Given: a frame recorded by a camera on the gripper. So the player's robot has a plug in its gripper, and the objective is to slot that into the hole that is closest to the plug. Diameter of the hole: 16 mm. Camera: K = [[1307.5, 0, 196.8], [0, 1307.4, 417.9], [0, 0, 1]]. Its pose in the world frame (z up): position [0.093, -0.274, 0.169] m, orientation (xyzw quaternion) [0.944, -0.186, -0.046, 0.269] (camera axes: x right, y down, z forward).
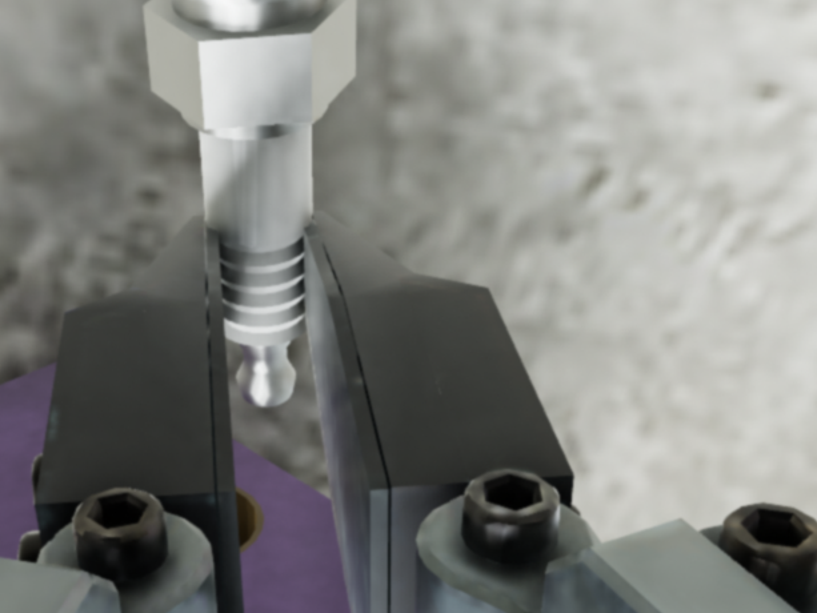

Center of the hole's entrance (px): [188, 521]
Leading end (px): [266, 390]
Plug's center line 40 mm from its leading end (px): [251, 41]
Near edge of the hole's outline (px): [189, 563]
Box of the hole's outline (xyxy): [120, 482, 257, 563]
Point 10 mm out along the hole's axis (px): [183, 450]
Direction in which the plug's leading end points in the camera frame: [0.07, 0.76, 0.65]
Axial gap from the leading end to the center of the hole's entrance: 18.8 mm
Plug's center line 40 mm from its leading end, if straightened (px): [255, 16]
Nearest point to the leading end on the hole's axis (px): [179, 382]
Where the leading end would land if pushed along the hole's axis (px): [271, 530]

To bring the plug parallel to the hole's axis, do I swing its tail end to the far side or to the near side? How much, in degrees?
Far side, 9°

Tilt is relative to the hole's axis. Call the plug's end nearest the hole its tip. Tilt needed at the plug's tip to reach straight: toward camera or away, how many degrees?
Toward, 9°

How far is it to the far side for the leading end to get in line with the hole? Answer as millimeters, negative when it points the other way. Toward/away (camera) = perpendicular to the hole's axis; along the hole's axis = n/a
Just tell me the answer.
2.6

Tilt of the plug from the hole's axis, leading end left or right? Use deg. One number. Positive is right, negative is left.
1

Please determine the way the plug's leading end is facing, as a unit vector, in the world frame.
[-0.31, -0.94, -0.15]

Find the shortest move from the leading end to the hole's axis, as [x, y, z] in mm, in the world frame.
[-9.0, 3.1, -2.6]
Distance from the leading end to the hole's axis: 9.8 mm
